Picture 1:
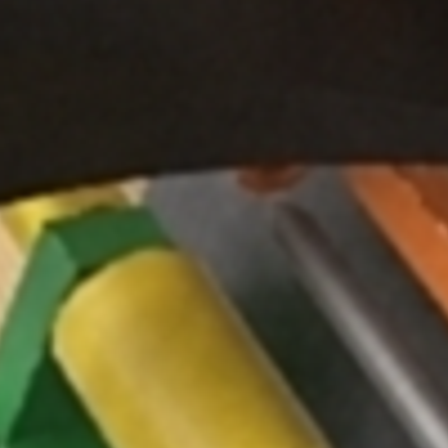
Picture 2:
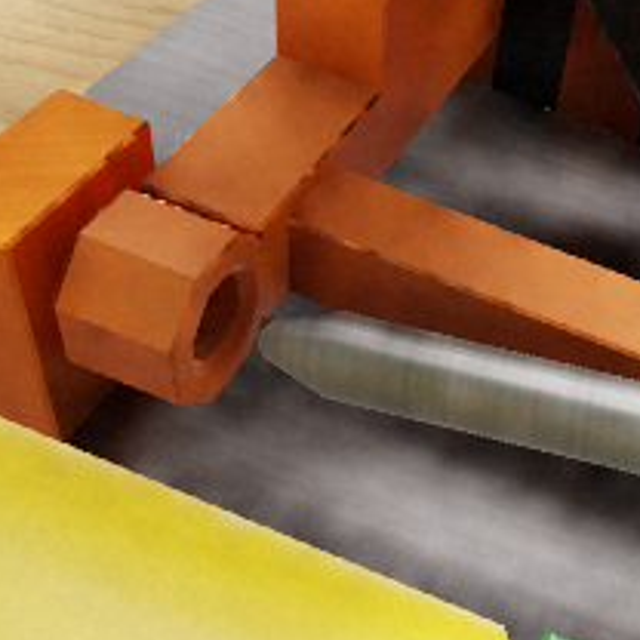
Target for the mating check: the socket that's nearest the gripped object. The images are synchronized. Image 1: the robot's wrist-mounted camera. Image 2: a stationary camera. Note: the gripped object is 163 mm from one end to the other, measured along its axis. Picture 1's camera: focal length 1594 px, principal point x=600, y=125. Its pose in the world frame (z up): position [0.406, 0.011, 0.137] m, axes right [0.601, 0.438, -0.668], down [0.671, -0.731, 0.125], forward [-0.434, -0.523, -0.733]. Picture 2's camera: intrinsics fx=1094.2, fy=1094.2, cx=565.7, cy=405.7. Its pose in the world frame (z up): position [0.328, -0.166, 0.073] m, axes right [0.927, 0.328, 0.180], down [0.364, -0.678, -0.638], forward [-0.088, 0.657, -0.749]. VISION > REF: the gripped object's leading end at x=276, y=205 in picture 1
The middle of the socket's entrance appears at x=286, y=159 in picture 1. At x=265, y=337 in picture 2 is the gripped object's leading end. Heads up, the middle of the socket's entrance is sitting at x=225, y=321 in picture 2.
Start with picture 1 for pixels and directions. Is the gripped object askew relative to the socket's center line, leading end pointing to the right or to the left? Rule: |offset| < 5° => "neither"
neither

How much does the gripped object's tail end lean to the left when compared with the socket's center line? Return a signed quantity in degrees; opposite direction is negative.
0

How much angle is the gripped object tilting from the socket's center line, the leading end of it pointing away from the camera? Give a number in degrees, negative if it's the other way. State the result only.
8

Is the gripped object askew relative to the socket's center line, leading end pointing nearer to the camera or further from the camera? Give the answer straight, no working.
Further

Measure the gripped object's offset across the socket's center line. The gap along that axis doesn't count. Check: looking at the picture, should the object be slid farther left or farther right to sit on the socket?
Farther right

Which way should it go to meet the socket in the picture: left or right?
Right

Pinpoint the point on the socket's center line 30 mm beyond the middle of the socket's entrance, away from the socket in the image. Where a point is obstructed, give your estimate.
x=413, y=327

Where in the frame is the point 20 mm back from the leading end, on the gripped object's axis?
x=353, y=310

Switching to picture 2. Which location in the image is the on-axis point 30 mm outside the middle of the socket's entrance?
x=607, y=473

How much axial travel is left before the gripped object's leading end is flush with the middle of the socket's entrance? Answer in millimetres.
4.9 mm

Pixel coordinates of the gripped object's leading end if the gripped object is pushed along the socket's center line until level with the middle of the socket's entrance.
x=200, y=312

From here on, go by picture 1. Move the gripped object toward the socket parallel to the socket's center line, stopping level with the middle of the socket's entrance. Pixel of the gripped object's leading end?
x=257, y=178
